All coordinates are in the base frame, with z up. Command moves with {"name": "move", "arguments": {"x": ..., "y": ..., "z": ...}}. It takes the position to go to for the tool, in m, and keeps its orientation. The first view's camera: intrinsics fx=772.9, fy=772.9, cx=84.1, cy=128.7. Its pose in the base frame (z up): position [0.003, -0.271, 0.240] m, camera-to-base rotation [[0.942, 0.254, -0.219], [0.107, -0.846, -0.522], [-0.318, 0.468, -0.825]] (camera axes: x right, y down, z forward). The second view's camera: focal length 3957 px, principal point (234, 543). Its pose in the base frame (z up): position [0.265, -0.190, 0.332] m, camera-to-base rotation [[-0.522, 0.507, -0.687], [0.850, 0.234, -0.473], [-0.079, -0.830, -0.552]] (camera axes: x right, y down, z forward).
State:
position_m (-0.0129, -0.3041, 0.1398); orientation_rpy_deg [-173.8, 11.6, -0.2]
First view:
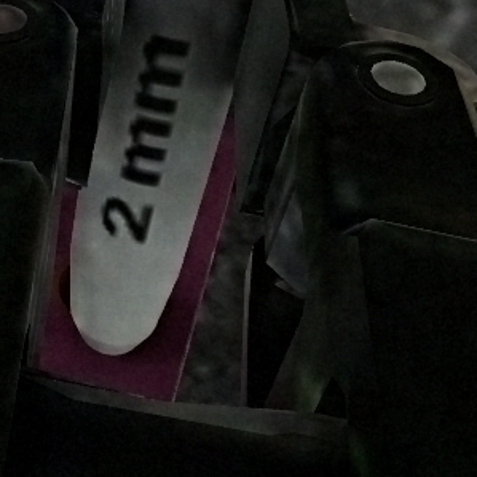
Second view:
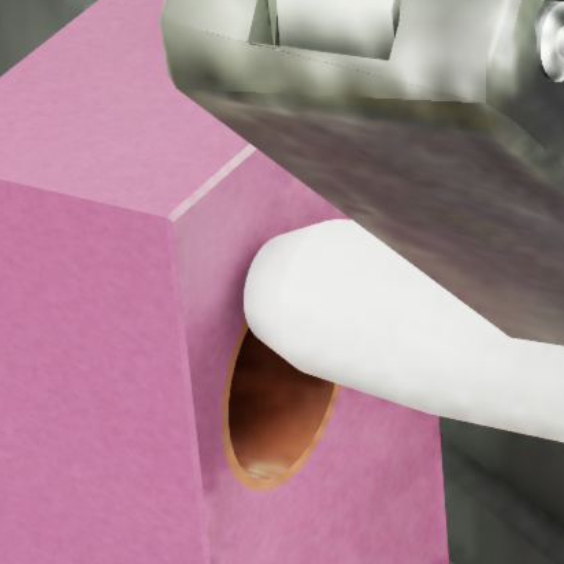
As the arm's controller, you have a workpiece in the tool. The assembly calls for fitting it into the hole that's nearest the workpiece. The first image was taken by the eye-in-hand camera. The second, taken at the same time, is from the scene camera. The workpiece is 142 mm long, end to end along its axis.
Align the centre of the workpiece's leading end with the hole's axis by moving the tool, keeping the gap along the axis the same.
{"name": "move", "arguments": {"x": -0.0158, "y": -0.3041, "z": 0.1278}}
